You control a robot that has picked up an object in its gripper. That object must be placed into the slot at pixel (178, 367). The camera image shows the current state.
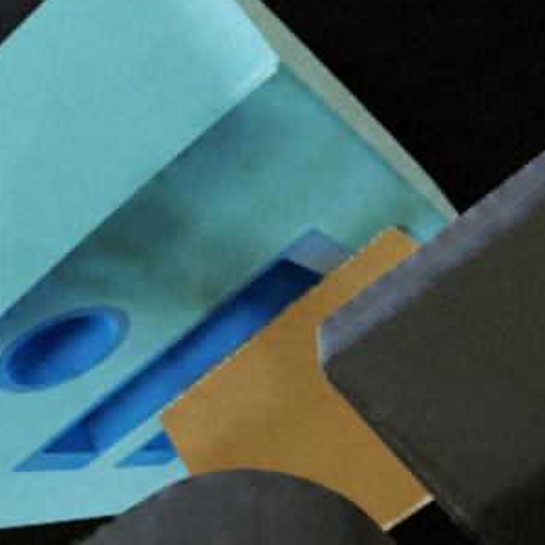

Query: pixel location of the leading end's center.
(284, 329)

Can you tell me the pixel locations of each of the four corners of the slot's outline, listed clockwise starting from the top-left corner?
(39, 453), (283, 257), (325, 276), (98, 452)

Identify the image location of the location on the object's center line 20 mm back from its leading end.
(353, 436)

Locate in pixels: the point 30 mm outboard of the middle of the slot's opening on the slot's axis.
(276, 538)

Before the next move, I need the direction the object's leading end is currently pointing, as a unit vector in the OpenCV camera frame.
[-0.52, -0.77, 0.37]

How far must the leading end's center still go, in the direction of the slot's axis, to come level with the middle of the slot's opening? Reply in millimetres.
3 mm

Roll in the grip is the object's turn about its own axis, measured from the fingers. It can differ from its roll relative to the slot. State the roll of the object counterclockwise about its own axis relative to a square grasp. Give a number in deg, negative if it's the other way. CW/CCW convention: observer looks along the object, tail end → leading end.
2

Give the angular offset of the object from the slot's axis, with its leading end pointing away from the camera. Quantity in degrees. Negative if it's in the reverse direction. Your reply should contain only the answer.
0

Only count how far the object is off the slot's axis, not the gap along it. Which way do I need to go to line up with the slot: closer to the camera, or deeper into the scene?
Closer to the camera.

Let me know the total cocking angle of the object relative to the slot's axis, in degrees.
1°
